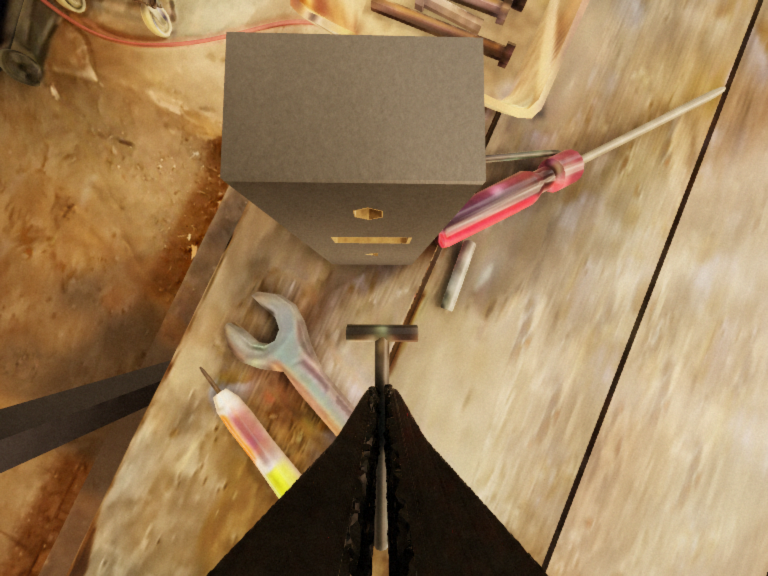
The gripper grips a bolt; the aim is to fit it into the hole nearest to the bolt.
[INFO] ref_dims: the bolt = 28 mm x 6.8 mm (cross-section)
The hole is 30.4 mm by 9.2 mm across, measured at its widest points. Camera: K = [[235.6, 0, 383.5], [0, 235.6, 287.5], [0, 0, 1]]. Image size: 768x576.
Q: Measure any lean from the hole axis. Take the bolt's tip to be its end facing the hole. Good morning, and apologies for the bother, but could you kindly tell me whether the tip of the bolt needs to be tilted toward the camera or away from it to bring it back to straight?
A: Toward
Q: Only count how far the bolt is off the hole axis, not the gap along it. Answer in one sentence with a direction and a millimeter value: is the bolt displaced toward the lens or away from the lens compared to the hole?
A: It is displaced 4.6 mm toward the lens.
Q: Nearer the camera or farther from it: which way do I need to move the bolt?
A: Farther from it.
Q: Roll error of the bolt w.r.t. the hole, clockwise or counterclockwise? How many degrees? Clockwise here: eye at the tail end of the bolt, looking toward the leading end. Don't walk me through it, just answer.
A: Counterclockwise, 1.2 degrees
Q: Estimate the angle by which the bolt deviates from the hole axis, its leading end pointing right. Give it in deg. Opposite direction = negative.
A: 0.1
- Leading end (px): (382, 324)
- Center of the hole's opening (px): (371, 240)
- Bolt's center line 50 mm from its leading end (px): (381, 456)
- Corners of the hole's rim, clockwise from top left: (334, 237), (408, 237), (406, 243), (338, 242)
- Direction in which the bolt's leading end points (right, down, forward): [0.00, -1.00, 0.09]
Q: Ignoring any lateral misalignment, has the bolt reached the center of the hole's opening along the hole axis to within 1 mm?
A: No
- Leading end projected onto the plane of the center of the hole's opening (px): (382, 237)
